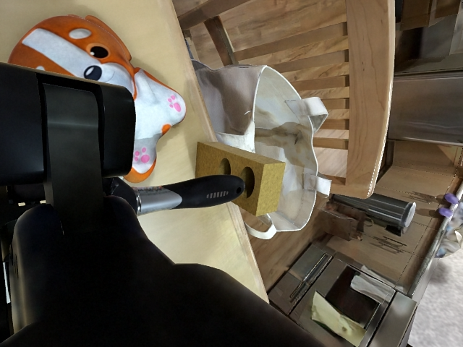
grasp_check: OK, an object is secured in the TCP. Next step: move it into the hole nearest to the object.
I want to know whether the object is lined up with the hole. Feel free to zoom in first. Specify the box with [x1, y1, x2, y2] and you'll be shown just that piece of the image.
[150, 120, 280, 250]
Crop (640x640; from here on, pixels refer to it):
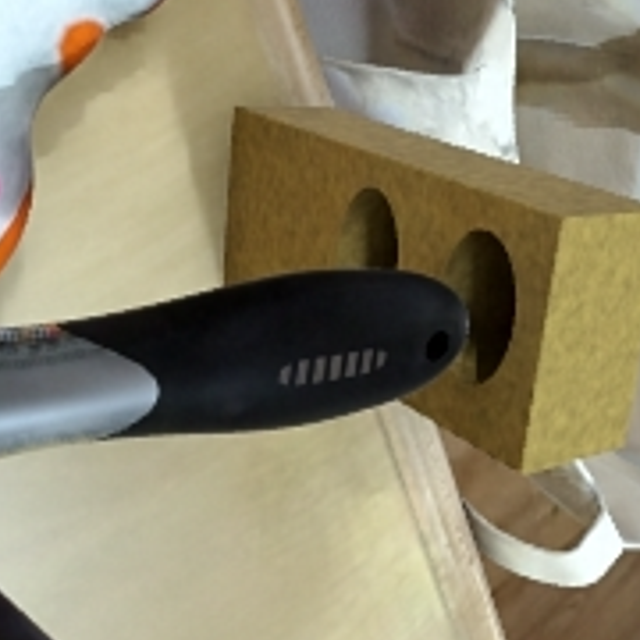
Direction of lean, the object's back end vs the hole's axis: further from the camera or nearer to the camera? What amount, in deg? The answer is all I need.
Nearer, 2°
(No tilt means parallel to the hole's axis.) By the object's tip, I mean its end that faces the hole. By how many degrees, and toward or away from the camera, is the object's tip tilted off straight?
2 degrees, away from the camera.
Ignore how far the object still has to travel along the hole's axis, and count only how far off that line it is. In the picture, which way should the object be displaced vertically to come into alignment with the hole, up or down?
Up
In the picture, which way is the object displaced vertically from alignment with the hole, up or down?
Down
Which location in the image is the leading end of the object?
(463, 325)
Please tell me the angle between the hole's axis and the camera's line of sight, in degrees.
47°
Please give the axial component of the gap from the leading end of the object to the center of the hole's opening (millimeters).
2 mm
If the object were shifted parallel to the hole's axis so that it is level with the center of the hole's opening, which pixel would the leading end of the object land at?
(471, 324)
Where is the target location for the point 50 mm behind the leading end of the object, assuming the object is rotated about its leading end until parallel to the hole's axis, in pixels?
(261, 356)
